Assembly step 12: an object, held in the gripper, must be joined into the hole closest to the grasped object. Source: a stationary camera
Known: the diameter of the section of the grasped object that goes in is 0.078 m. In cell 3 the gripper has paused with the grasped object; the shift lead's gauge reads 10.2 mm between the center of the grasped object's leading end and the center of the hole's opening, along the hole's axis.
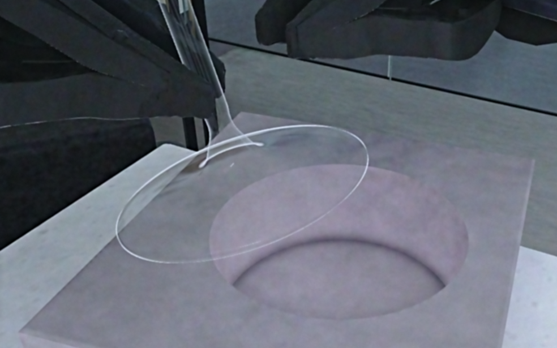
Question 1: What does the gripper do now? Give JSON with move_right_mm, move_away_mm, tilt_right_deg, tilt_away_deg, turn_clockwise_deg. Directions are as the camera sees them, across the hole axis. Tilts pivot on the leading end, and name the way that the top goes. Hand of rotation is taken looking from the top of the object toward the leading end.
{"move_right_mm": 28.5, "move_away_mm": -9.0, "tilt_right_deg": 15, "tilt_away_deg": -6, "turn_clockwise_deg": 0}
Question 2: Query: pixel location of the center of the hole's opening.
[339, 229]
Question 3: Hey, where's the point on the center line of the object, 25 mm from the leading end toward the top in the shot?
[216, 115]
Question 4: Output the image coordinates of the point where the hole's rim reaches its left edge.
[209, 235]
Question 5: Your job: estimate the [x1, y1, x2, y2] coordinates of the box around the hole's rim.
[209, 164, 468, 319]
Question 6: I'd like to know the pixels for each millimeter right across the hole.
3.3
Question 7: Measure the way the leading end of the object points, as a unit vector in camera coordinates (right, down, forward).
[0.24, 0.83, 0.50]
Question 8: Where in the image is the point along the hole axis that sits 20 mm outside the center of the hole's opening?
[340, 174]
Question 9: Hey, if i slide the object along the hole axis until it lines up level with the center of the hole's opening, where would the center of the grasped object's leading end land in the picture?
[246, 216]
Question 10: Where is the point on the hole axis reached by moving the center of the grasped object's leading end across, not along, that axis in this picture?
[340, 202]
